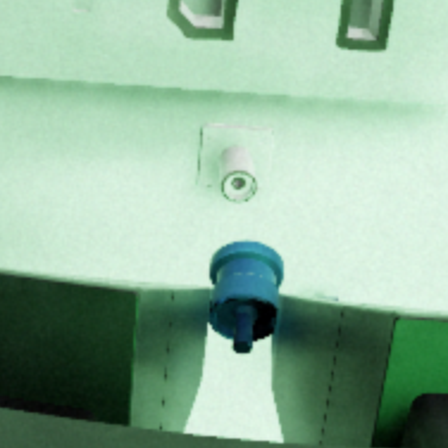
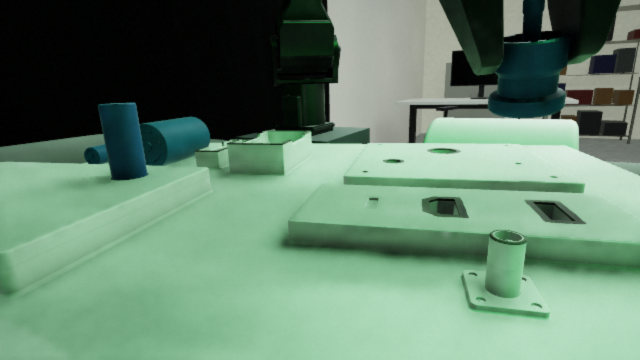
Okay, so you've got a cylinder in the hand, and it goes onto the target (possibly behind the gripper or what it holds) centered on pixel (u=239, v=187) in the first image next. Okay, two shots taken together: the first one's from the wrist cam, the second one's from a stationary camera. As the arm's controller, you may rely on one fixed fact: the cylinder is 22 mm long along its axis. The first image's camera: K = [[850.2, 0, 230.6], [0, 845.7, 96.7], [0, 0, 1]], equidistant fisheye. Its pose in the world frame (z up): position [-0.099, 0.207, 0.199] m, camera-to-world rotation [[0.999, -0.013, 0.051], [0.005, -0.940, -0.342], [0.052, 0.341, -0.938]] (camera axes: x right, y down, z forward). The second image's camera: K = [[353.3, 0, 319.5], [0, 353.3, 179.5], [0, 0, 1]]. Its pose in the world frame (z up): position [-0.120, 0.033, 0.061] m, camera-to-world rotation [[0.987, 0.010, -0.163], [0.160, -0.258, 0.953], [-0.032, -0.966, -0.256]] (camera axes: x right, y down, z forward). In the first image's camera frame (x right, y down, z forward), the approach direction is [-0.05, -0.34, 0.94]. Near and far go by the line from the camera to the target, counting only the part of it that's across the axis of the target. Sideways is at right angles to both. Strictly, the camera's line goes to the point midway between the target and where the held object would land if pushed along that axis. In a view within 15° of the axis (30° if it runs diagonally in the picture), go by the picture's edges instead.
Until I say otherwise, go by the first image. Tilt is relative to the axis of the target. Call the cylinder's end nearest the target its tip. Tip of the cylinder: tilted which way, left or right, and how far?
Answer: 7.3° to the right
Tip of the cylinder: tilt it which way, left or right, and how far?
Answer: 7.3° to the left
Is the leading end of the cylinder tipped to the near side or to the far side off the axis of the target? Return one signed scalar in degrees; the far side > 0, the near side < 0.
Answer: -12.2
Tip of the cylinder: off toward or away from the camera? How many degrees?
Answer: Toward, 12.2°
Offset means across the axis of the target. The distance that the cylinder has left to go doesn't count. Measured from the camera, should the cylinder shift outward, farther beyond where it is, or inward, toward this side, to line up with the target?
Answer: Inward
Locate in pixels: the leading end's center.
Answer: (246, 265)
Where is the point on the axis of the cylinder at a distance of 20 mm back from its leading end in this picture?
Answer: (243, 340)
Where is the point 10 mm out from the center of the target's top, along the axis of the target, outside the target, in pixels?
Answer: (241, 207)
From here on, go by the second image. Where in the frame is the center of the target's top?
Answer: (508, 235)
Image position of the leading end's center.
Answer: (524, 108)
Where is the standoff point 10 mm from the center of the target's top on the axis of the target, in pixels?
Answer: (512, 197)
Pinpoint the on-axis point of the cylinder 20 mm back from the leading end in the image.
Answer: (533, 9)
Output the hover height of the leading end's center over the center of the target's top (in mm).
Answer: 31.5 mm
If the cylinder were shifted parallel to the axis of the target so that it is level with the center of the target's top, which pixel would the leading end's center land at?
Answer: (509, 238)
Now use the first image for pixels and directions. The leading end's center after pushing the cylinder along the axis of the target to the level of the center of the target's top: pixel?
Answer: (237, 194)
